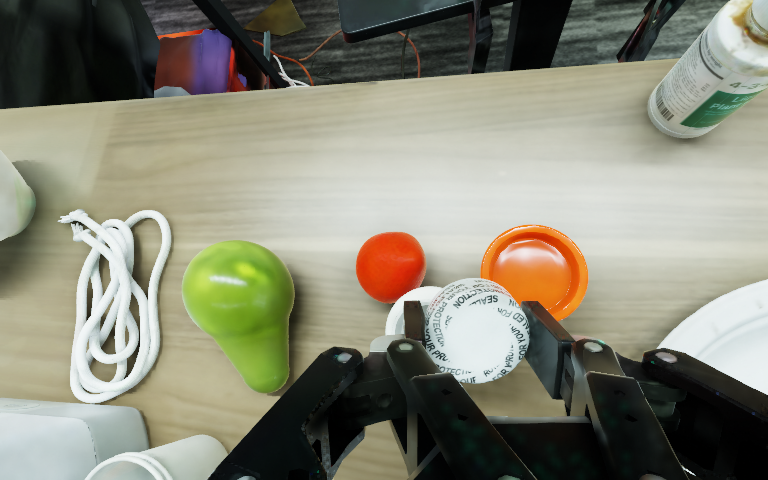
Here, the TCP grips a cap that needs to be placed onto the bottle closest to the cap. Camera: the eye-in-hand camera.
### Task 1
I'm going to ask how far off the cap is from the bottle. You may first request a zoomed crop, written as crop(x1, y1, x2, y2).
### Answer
crop(360, 190, 600, 430)
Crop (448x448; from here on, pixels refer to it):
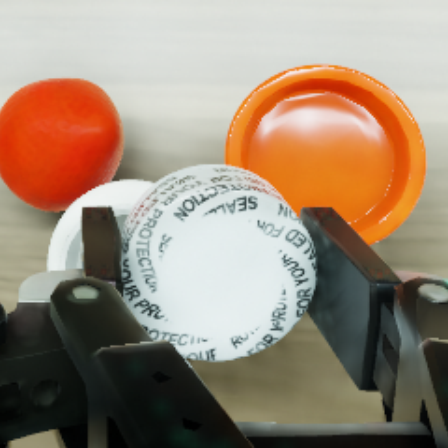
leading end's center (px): [207, 241]
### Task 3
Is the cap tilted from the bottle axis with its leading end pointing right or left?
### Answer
left
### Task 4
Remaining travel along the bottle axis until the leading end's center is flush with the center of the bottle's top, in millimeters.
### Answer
Hard to tell when looking along the axis: probably 0 to 13 mm. A look from the side would help.
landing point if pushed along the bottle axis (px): [207, 241]
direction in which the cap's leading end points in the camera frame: [0.04, -0.27, 0.96]
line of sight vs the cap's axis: 28 degrees
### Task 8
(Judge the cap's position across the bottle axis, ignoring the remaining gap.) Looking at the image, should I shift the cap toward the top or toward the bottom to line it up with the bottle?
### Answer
Shift it toward the bottom of the image.
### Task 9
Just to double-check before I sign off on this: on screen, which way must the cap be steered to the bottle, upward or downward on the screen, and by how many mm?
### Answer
Downward, 6.9 mm
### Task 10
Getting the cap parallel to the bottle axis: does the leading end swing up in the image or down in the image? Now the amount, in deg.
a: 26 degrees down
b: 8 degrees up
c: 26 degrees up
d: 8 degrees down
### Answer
a
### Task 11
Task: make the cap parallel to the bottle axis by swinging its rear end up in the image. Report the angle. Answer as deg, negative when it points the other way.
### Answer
+26
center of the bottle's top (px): [123, 270]
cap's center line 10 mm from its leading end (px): [216, 263]
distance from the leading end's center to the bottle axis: 21.1 mm
